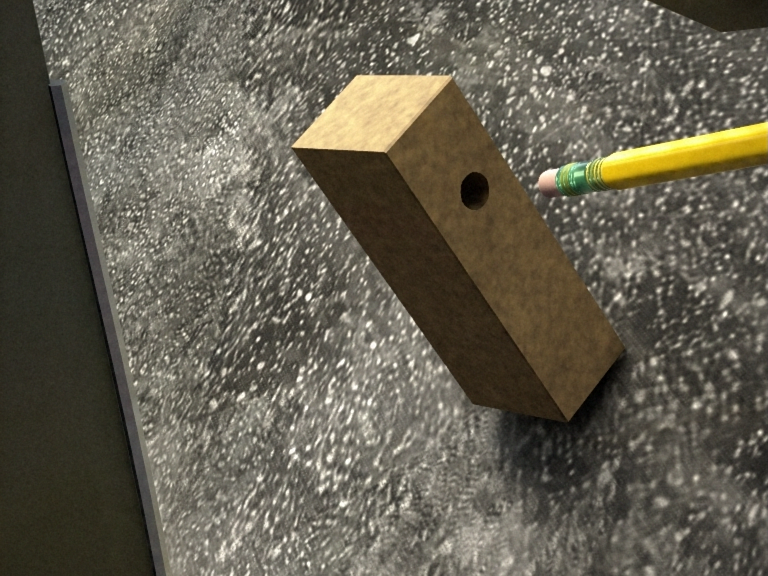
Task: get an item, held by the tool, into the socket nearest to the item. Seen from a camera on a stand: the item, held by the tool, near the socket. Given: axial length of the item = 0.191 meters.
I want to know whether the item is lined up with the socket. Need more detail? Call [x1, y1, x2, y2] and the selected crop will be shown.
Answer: [400, 50, 650, 300]
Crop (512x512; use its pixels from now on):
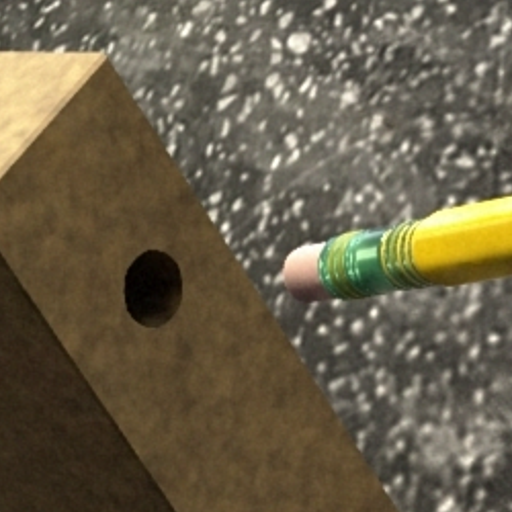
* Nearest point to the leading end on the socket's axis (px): (312, 300)
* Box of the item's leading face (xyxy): [279, 248, 325, 303]
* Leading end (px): (302, 275)
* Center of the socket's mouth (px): (153, 288)
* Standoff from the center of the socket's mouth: 26.4 mm
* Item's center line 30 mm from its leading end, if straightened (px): (501, 288)

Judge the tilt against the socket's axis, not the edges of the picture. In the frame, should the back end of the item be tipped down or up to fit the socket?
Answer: down
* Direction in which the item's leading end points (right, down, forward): [-0.53, 0.07, 0.85]

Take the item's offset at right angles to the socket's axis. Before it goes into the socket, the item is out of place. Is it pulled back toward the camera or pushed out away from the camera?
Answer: Pulled back

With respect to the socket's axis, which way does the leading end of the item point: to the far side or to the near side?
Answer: Far side
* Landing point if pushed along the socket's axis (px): (143, 265)
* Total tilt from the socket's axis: 11.2°
